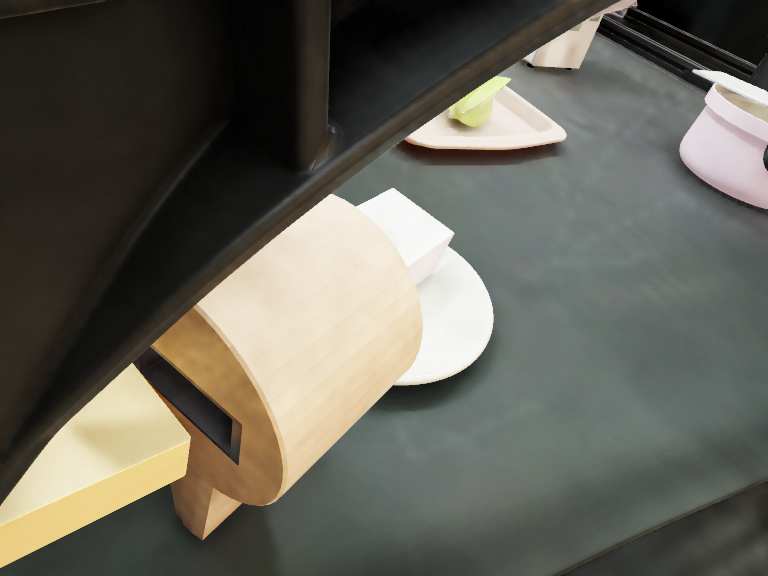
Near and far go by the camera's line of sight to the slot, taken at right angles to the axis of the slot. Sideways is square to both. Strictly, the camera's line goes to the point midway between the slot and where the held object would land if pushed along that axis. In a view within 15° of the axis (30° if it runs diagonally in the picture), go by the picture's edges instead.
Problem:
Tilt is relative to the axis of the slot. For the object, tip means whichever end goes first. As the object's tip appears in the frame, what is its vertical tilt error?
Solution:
Tip tilted down

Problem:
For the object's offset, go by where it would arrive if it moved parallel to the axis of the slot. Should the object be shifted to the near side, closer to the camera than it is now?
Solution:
Yes

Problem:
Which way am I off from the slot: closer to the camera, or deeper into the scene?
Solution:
Deeper into the scene.

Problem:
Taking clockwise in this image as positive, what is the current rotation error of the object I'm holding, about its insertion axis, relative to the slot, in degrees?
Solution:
-5°

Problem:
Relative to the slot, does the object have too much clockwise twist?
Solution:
No.

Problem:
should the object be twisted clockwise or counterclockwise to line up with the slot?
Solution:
clockwise
